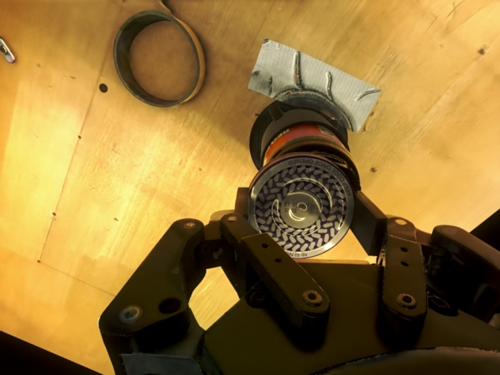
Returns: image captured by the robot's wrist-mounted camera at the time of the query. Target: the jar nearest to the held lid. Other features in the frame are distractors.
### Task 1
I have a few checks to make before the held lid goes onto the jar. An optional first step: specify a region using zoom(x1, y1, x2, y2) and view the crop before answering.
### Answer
zoom(200, 100, 410, 310)
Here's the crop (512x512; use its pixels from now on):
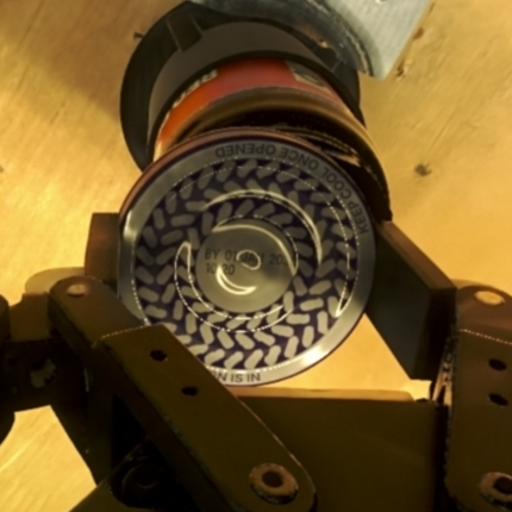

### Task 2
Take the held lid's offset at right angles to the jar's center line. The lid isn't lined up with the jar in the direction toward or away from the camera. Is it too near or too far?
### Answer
Too near

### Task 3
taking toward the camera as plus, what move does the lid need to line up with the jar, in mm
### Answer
-4.6 mm
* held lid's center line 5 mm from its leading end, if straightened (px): (240, 265)

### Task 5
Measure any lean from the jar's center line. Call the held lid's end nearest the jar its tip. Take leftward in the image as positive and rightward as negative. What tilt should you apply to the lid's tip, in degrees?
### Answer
-8°

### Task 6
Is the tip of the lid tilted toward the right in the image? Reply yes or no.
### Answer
no
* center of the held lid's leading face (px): (238, 256)

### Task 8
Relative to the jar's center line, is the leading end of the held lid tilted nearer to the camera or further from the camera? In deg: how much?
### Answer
9° further

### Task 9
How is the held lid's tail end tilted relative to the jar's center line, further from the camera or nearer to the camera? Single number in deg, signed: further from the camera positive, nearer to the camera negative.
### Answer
-9
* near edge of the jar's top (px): (257, 147)
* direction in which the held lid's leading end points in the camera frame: [0.00, -0.25, 0.97]
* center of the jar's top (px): (278, 250)
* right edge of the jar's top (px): (395, 227)

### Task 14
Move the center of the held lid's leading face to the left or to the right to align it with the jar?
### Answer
right

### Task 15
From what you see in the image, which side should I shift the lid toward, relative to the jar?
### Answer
The right
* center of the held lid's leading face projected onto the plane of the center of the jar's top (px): (236, 242)
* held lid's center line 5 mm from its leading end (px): (242, 262)
